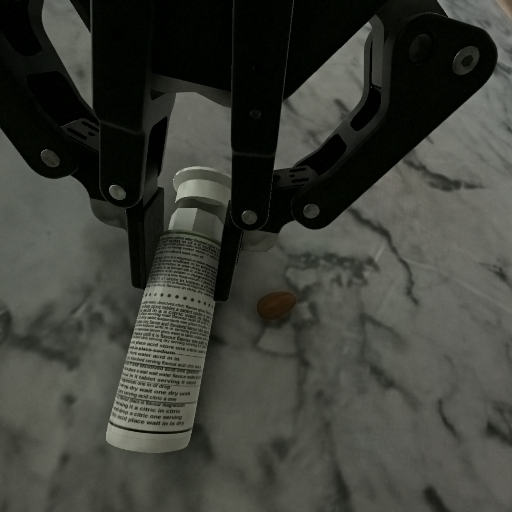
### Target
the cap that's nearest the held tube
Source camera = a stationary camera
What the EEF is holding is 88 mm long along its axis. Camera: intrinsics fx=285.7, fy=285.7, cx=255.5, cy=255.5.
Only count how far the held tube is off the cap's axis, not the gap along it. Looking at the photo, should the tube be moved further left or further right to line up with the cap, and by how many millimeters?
Further right, 2.7 mm

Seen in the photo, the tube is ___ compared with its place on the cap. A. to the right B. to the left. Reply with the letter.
B

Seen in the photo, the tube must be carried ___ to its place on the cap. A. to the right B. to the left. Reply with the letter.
A
